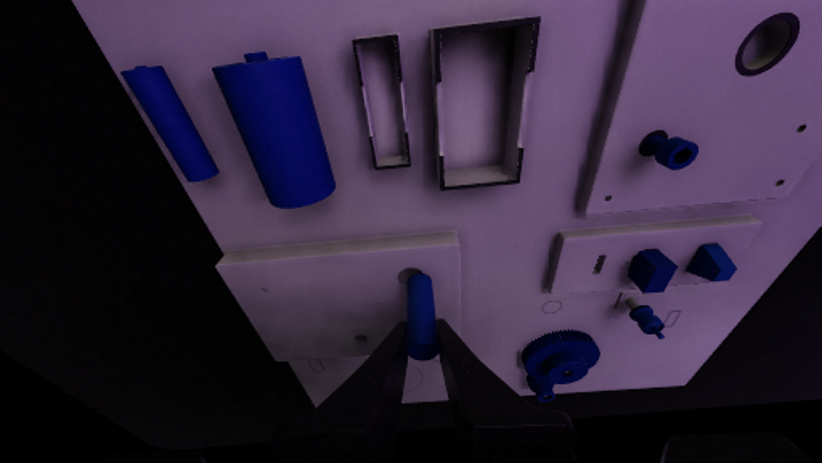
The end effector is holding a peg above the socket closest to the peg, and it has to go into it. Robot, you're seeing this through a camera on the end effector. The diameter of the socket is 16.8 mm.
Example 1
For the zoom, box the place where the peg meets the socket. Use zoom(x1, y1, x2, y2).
zoom(340, 200, 510, 370)
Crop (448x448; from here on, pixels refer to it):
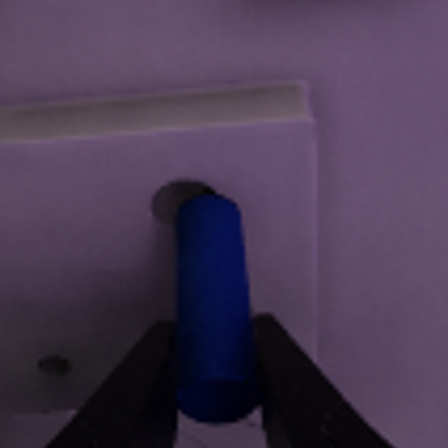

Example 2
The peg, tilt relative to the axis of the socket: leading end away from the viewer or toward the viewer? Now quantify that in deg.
0°

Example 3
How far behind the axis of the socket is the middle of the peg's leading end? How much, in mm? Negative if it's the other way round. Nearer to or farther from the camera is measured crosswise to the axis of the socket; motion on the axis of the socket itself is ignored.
+2.0

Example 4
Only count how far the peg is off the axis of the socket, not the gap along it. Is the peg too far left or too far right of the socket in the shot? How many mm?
Right, 5.4 mm
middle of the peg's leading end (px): (208, 216)
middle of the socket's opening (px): (185, 206)
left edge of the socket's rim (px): (150, 207)
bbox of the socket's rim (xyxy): [151, 180, 219, 231]
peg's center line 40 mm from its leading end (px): (216, 360)
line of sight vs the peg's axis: 45°
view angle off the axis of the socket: 44°
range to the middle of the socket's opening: 18.5 cm
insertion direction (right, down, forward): [-0.01, -0.56, 0.83]
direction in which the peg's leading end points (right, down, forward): [-0.02, -0.57, 0.82]
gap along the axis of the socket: 1.7 mm
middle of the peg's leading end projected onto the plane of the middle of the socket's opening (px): (207, 211)
